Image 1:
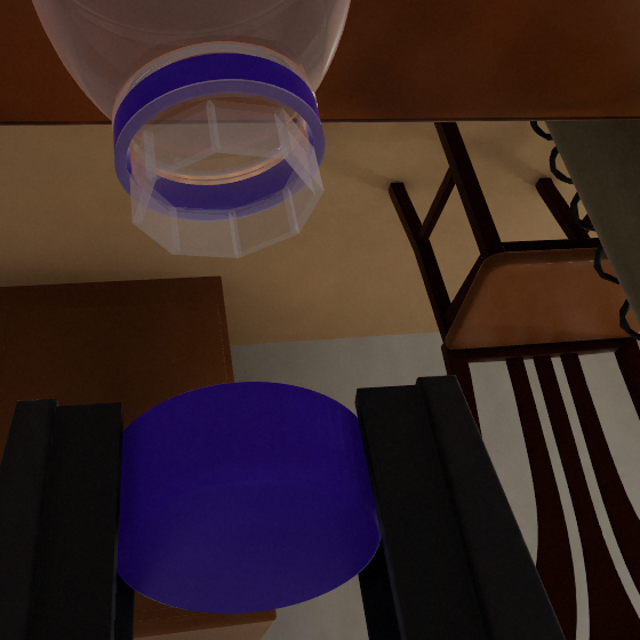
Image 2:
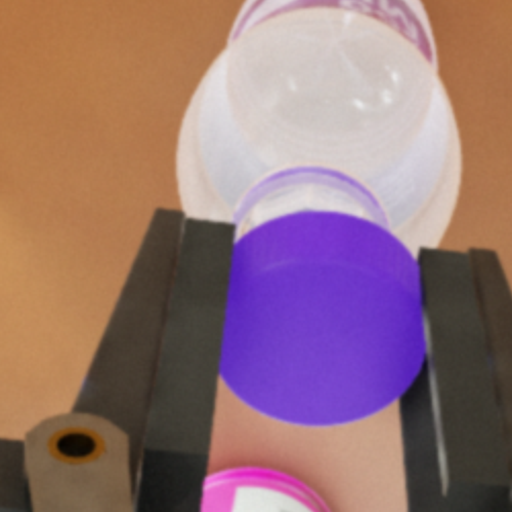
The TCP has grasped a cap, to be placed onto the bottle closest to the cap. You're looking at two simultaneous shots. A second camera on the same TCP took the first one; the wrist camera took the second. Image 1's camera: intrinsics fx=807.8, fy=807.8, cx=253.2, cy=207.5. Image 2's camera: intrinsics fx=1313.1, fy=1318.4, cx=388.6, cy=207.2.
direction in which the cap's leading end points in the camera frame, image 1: [-0.08, -0.63, 0.77]
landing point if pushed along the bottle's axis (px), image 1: [213, 242]
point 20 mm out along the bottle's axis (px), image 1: [246, 333]
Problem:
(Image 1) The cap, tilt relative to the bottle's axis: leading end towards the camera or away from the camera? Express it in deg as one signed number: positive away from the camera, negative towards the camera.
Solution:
15
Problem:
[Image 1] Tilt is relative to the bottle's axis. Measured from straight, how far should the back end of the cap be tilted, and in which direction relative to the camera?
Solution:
15°, away from the camera
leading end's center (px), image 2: [319, 299]
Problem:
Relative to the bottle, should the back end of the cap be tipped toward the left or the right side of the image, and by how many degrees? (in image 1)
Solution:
Toward the right side, 2 degrees
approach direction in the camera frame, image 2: [-0.02, -0.31, 0.95]
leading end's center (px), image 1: [241, 463]
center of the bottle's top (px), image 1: [228, 207]
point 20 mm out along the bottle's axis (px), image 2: [301, 315]
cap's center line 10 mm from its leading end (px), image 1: [246, 538]
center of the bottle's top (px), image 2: [306, 272]
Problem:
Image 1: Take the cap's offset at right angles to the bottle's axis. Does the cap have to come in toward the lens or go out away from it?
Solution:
in
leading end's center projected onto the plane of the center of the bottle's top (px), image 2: [325, 228]
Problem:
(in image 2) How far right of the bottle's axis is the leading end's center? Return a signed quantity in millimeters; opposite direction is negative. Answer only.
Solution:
2.6
